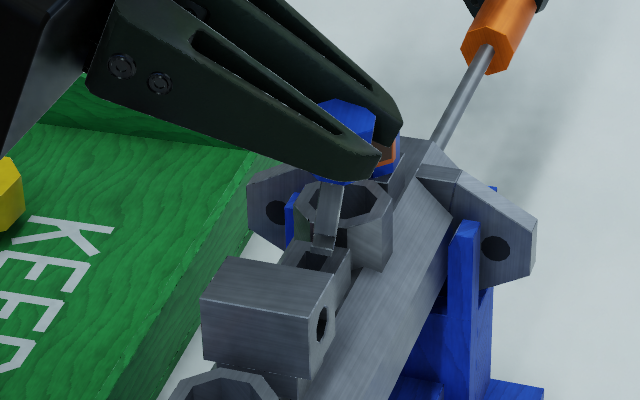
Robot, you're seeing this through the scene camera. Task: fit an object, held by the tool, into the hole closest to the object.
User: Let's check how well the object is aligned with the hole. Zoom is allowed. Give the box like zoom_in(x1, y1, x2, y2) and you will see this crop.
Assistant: zoom_in(250, 130, 430, 310)
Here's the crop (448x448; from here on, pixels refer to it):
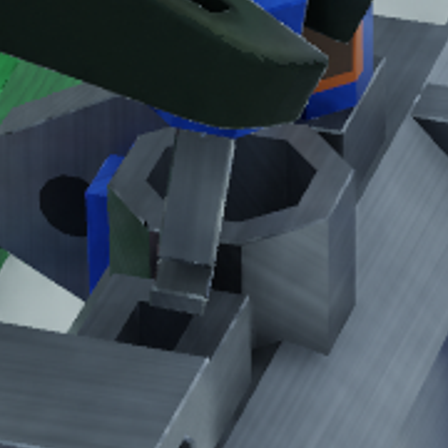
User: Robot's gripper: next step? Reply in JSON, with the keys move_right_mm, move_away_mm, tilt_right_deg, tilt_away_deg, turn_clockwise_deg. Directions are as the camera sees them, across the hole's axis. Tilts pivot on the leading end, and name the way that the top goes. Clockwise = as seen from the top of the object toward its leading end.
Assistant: {"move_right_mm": -2.9, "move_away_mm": 1.5, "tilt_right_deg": -8, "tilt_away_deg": 4, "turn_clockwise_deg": 10}
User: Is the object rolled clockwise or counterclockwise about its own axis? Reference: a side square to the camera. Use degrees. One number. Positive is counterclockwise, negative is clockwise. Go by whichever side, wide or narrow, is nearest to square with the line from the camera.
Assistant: -3
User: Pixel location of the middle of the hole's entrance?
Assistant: [154, 327]
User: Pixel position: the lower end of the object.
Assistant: [180, 290]
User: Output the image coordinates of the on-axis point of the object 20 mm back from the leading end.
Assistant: [205, 140]
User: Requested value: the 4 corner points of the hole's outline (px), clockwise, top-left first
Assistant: [138, 300], [197, 310], [171, 354], [112, 344]
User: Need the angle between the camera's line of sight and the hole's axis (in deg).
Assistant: 56 deg
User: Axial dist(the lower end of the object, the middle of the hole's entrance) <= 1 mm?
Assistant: no
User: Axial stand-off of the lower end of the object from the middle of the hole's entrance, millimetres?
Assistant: 6 mm
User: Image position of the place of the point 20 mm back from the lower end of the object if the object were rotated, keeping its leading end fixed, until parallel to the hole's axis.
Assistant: [176, 132]
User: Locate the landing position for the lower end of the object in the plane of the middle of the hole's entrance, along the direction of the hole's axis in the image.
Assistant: [181, 334]
